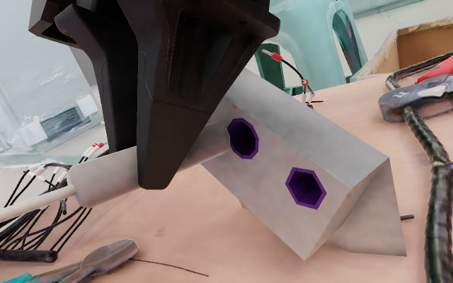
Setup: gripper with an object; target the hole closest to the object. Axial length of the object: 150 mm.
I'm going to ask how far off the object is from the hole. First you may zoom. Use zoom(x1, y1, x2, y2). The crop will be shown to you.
zoom(80, 0, 300, 220)
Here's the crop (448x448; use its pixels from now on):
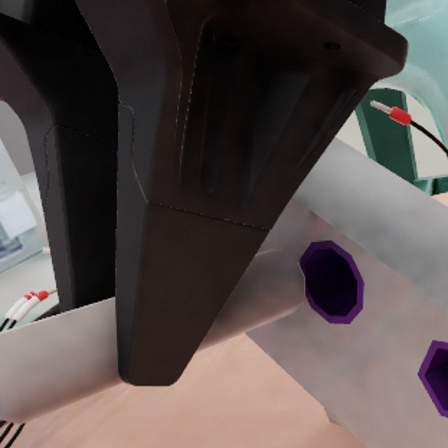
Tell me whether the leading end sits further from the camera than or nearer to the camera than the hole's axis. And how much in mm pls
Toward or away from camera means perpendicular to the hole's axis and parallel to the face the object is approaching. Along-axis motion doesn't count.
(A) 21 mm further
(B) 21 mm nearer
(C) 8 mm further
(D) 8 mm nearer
C
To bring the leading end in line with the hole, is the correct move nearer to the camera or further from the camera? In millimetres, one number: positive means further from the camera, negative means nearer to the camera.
-8
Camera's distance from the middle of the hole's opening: 15.8 cm
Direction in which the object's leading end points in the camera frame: [0.71, -0.27, 0.65]
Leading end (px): [287, 278]
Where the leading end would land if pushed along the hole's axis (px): [304, 272]
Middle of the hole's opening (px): [330, 282]
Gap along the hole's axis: 6 mm
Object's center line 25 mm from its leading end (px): [208, 307]
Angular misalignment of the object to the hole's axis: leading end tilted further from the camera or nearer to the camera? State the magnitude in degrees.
1° further
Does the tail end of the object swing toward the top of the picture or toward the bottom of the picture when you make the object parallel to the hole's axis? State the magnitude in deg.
1° down
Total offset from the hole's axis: 9 mm
